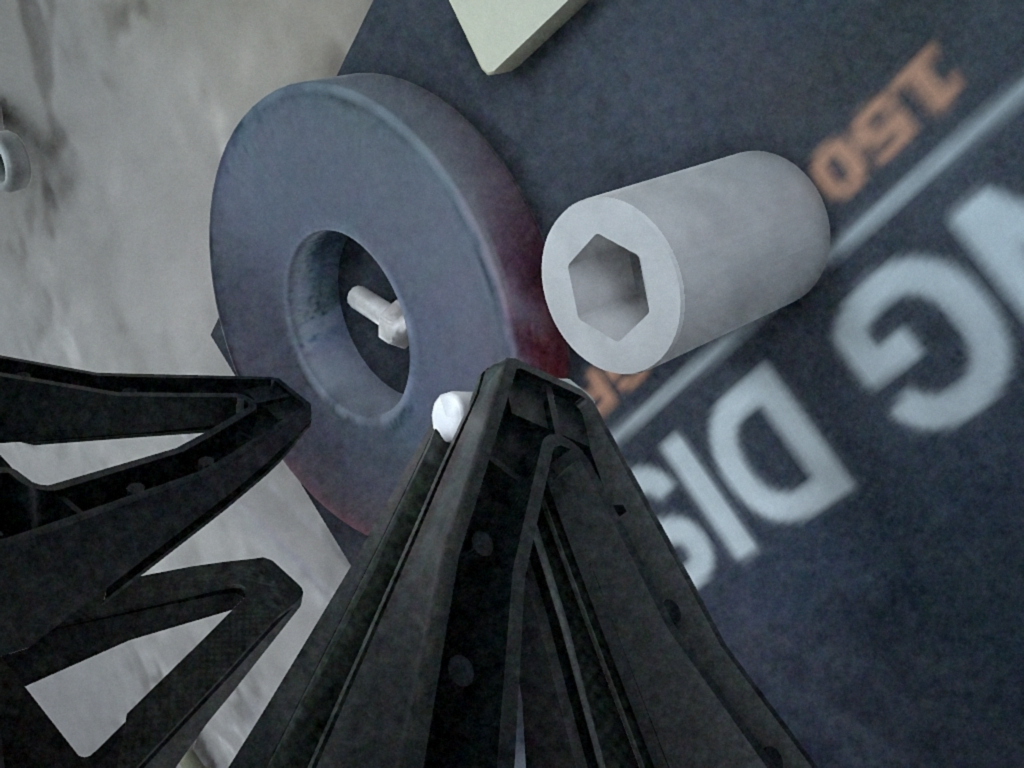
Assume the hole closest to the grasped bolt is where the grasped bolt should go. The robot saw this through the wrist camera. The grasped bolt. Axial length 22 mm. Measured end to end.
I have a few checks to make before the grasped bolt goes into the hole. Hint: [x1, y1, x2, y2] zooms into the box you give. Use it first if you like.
[410, 200, 900, 690]
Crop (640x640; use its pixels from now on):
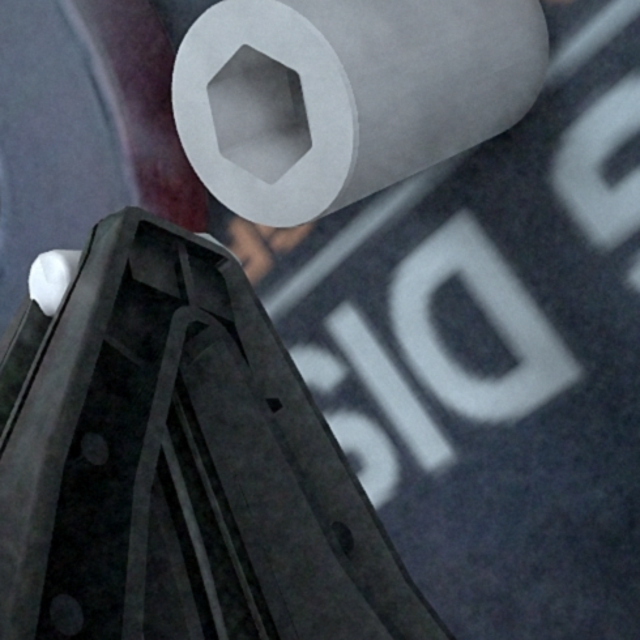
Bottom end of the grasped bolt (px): (213, 283)
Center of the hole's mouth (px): (258, 115)
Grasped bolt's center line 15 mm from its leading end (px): (100, 284)
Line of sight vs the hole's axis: 43°
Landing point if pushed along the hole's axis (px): (282, 250)
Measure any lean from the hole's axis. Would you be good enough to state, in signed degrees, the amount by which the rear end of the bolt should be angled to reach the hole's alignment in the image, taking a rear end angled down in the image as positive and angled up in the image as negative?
+18°
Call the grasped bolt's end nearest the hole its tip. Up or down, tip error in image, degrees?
Down 18°
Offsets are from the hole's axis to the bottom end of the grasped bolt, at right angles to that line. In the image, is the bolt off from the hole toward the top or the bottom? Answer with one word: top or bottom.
bottom
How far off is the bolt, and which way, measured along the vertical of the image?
13.7 mm toward the bottom
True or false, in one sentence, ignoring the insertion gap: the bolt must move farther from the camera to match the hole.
False, it must not move farther from the camera.
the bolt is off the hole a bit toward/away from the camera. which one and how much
away, 4.4 mm
